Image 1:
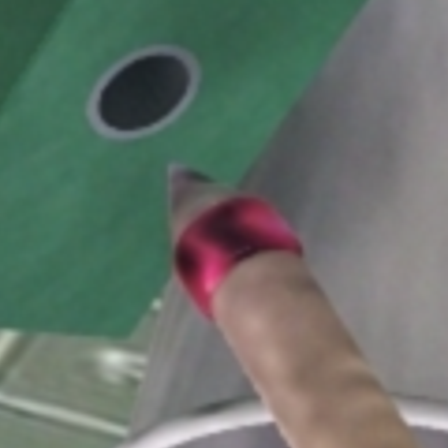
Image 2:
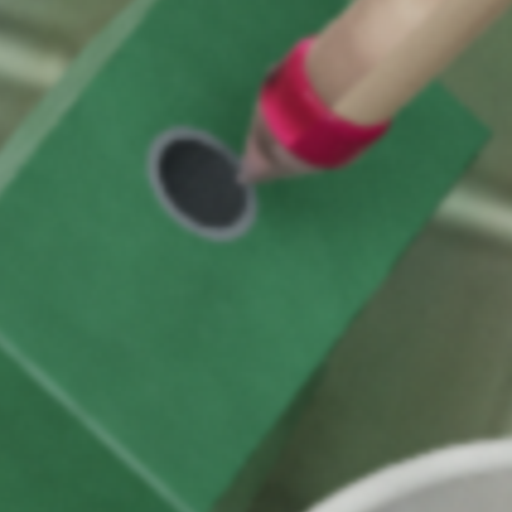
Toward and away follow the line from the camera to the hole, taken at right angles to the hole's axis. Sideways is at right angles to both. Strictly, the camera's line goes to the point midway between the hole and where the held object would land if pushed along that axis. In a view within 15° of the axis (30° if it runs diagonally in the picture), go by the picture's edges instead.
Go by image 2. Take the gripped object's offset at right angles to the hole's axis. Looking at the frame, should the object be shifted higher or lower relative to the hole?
Higher

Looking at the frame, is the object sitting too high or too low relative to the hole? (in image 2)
Too low

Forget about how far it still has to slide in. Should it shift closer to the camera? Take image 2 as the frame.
No

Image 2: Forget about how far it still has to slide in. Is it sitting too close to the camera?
Yes

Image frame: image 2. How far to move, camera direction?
3.1 mm away from the camera.
